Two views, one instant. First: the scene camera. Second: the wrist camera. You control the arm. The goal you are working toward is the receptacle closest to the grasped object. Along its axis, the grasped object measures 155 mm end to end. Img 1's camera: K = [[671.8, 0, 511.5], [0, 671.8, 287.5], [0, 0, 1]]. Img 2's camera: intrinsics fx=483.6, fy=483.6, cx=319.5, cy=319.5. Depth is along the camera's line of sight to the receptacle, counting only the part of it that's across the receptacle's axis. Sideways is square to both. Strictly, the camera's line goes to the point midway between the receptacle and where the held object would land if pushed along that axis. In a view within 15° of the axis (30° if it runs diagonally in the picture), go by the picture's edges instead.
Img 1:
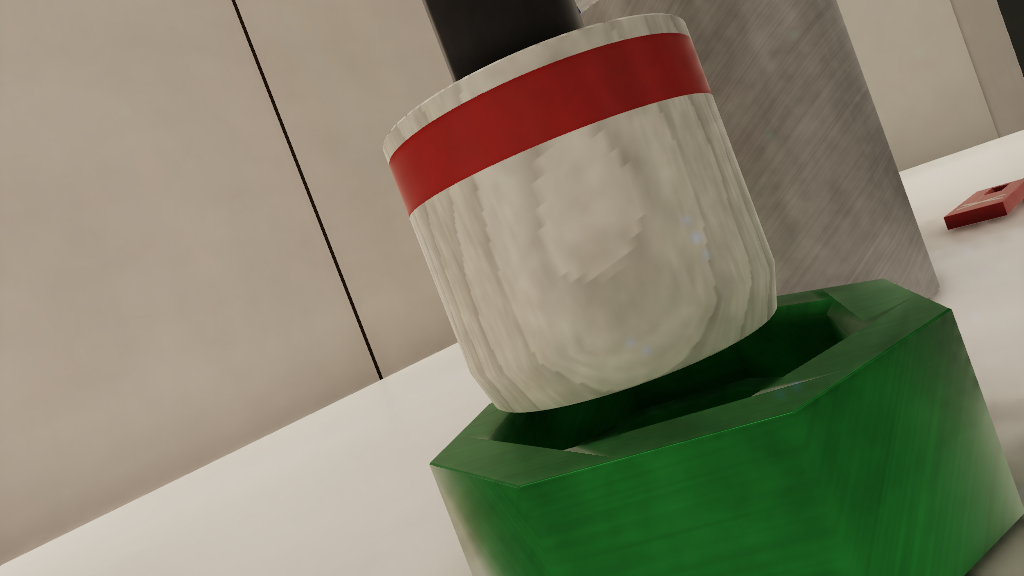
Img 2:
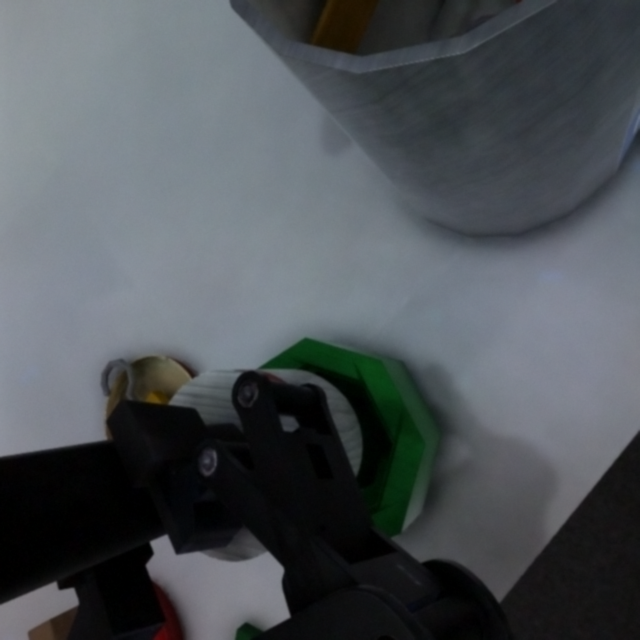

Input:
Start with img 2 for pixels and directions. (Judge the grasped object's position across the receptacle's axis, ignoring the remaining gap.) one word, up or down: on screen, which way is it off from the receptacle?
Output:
up
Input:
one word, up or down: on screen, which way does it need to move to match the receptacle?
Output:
down
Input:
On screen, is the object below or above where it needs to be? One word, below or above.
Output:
above
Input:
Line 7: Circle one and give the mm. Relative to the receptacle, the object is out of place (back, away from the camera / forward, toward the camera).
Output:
Back, away from the camera, 3.0 mm
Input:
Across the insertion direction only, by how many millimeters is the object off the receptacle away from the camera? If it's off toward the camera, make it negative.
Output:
+3.0 mm
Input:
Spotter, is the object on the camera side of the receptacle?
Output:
No
